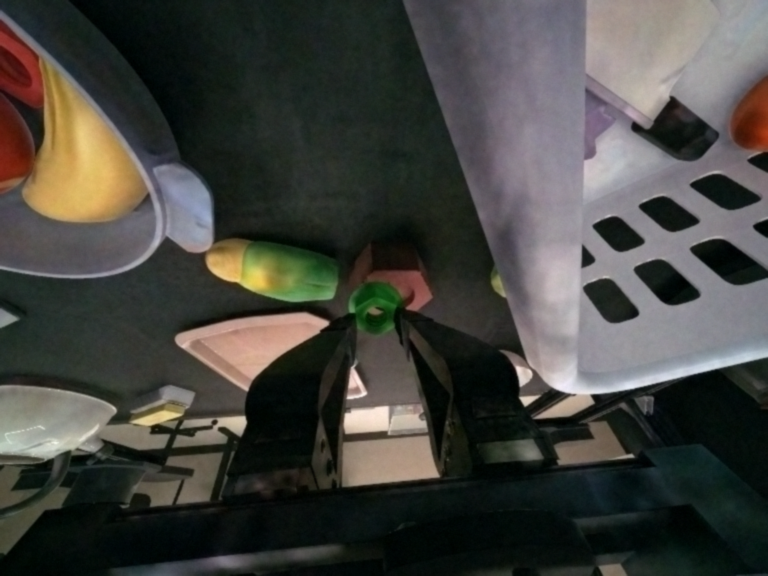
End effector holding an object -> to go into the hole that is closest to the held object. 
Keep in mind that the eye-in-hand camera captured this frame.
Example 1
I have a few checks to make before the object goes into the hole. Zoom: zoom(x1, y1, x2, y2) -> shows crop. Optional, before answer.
zoom(280, 200, 430, 350)
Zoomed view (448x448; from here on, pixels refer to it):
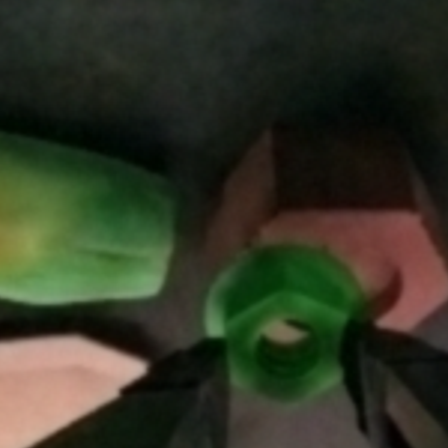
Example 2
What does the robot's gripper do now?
Tilt the object's back end 22° away from the camera, pivoting on its leading end. Move the object 11.5 mm right and 22.6 mm away from the camera. Then guide it straight in.
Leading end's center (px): (285, 315)
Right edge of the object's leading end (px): (366, 306)
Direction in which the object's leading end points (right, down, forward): [-0.07, -0.44, 0.90]
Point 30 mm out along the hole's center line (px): (348, 395)
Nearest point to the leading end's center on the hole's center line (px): (345, 371)
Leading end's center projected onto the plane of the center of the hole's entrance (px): (279, 233)
